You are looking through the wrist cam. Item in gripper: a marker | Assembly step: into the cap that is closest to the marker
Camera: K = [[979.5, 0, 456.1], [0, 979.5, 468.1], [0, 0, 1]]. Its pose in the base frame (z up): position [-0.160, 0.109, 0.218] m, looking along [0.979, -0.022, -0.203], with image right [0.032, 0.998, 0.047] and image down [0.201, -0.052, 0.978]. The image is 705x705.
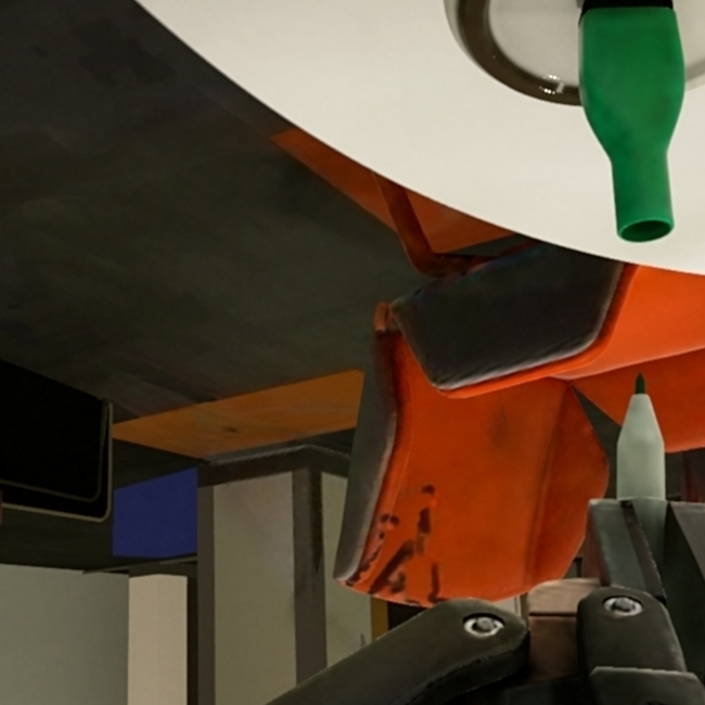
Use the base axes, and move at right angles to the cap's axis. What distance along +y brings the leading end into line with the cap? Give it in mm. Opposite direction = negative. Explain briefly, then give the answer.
Move right ≈ 3.3 mm, along [-0.18, 0.98, 0.00]
Move to the far side ≈ -0.2 mm, along [0.98, 0.18, 0.00]
y: 3.3 × 0.98 + -0.2 × 0.18 = 3.2 mm
So: 3.2

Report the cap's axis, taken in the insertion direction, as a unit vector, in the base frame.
[0.00, 0.00, -1.00]

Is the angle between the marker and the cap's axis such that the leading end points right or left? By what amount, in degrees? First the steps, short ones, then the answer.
Leading end at (640, 370)
20 mm back along its center line: (640, 476)
If it were straight, that would be at (649, 476)
The difference has a component of 8.7 px left
At about 5.64 px/mm, that's 8.7 / 5.64 = 1.5 mm
Its back end leans asin(1.5 / 20) = 4° that way, so its leading end points right
So: 4 deg right

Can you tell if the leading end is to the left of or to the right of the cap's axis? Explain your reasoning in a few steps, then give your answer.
Leading end at (640, 370), cap at (645, 231)
Gap along the axis ≈ 27.0 mm
Pushed straight in, it lands at (628, 234)
Its miss has a component of 17.9 px left
Scale that way ≈ 5.38 px/mm
Offset = 17.9 / 5.38 = 3.3 mm
So: left

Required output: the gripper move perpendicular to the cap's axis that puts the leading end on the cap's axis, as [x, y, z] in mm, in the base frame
[-0.8, 3.2, 0.0]

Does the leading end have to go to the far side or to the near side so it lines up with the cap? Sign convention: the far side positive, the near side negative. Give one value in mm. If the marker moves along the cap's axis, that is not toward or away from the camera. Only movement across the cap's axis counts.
-0.2

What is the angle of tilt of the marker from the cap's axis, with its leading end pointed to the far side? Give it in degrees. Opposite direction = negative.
1

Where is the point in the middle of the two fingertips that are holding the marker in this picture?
(642, 552)

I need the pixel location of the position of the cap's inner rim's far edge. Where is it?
(646, 241)

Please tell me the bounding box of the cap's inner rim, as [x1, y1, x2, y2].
[620, 220, 670, 241]

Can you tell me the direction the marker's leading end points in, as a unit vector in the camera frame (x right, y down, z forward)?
[0.03, -0.98, 0.21]
